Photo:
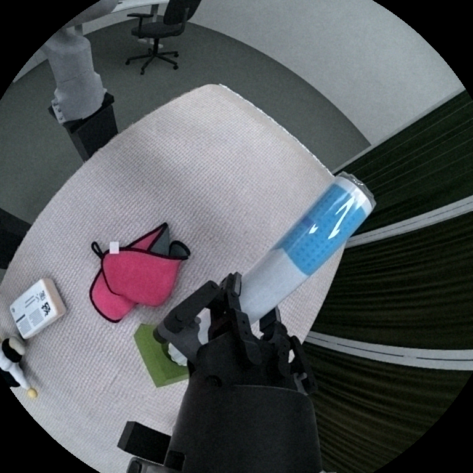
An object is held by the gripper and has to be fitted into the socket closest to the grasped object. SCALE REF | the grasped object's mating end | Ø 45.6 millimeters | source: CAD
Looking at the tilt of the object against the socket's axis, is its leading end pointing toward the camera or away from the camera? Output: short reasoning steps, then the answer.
If it were straight, the object would be seen about 45° from end-on
It's seen about 36° from end-on
Its back end leans 45 - 36 = 9° toward the camera, so its leading end points away from the camera
=> away
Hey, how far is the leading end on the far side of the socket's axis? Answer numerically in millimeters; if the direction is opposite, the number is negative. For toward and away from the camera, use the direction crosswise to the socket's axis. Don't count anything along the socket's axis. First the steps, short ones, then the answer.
Leading end at (181, 352), socket at (176, 349)
Gap along the axis ≈ 5.0 mm
Pushed straight in, it lands at (180, 353)
Its miss has a component of 0.7 px toward the camera
Scale that way ≈ 0.46 px/mm
Offset = 0.7 / 0.46 = 1.5 mm
=> -1.5
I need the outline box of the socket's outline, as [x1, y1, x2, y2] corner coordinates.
[161, 336, 191, 364]
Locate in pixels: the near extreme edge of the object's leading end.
(173, 360)
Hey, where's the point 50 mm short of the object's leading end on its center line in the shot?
(199, 339)
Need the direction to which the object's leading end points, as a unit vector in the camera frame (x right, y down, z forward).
[-0.64, 0.71, 0.29]
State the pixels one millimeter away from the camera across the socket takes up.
0.5
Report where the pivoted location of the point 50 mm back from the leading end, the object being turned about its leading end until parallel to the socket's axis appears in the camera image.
(200, 334)
